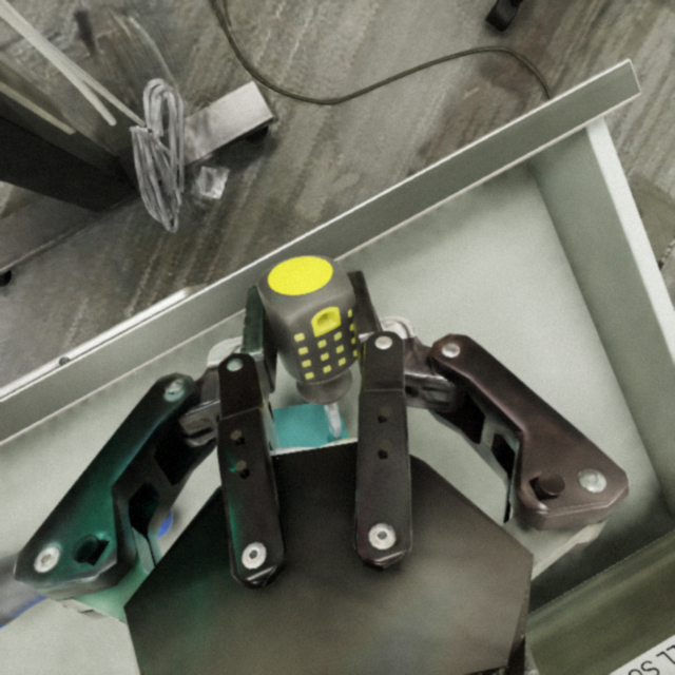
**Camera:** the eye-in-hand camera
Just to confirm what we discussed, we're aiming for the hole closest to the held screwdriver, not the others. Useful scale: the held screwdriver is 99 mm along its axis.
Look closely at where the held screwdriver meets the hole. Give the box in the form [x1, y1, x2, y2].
[280, 360, 390, 470]
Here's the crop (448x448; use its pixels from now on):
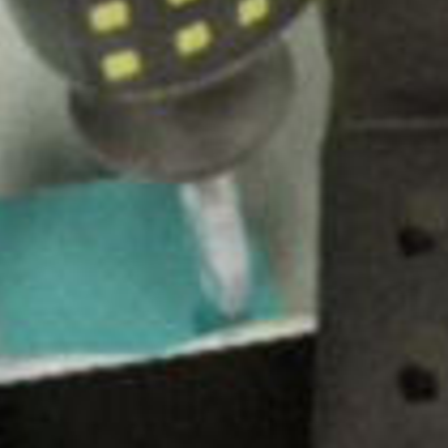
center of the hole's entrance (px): (225, 325)
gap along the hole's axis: 3.1 mm

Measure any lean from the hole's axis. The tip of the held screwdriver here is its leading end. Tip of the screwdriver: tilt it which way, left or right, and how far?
11.3° to the left
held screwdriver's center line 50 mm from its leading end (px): (171, 34)
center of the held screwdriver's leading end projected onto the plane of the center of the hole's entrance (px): (231, 324)

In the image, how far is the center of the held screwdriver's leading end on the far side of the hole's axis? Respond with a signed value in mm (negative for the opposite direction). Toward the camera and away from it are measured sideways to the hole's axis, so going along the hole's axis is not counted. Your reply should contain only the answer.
0.2
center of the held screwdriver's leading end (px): (233, 309)

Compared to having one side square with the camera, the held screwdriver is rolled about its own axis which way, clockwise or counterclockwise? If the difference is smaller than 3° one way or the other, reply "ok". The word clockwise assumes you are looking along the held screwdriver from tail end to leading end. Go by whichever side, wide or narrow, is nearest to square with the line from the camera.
counterclockwise
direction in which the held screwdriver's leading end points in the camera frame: [0.13, 0.71, 0.69]

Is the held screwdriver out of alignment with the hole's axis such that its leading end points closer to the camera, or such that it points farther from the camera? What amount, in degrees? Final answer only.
farther, 3.5°

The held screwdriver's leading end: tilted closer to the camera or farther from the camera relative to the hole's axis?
farther
